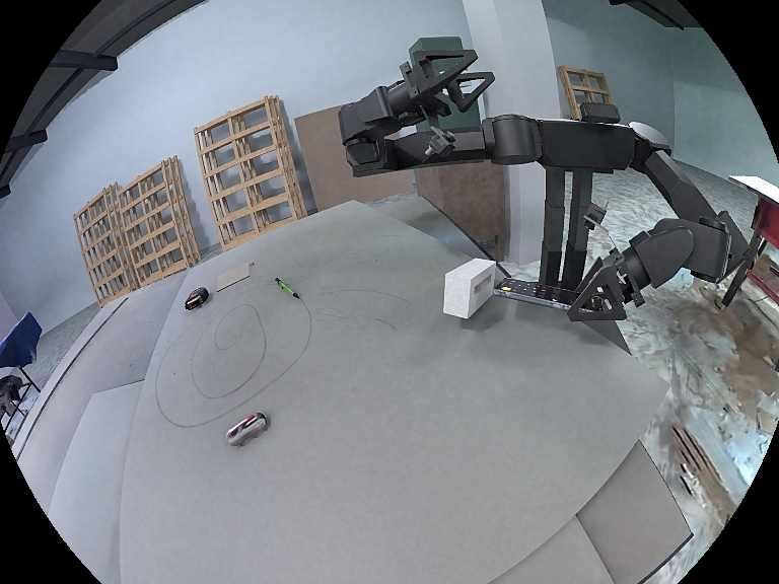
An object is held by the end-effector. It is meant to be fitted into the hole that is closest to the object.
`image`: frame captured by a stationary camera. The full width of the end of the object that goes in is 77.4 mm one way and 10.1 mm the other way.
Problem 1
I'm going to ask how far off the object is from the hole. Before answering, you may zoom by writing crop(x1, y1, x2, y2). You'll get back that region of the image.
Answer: crop(430, 200, 630, 400)
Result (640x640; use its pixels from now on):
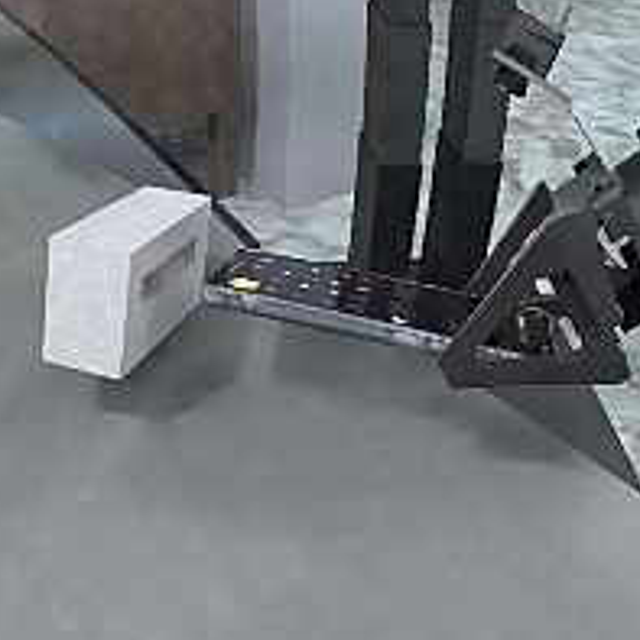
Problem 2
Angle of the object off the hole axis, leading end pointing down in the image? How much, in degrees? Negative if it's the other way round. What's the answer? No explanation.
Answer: 0
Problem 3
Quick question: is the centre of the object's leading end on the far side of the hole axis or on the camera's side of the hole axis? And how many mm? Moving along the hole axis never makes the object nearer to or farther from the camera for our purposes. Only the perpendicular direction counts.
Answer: Hard to tell from this view: somewhere between 0.0 mm and 24.0 mm to the far side. I'd look again from closer, or from another side.
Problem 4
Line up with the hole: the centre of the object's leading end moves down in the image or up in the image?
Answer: Down
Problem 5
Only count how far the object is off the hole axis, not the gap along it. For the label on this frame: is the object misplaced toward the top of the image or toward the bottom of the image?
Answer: Top
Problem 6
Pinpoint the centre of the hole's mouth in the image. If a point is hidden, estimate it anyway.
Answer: x=170, y=269
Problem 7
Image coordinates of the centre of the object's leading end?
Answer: x=218, y=272
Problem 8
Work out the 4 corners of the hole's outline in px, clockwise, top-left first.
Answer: x=142, y=278, x=197, y=235, x=194, y=261, x=139, y=308
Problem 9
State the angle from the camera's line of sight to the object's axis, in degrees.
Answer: 76
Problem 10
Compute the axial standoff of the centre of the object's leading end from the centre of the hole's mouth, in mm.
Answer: 22.7
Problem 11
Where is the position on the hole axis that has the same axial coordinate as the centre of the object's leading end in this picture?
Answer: x=215, y=278
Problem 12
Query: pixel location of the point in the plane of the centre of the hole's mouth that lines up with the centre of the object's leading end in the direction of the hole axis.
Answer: x=174, y=263
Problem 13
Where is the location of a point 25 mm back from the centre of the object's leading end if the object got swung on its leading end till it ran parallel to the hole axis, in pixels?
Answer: x=268, y=282
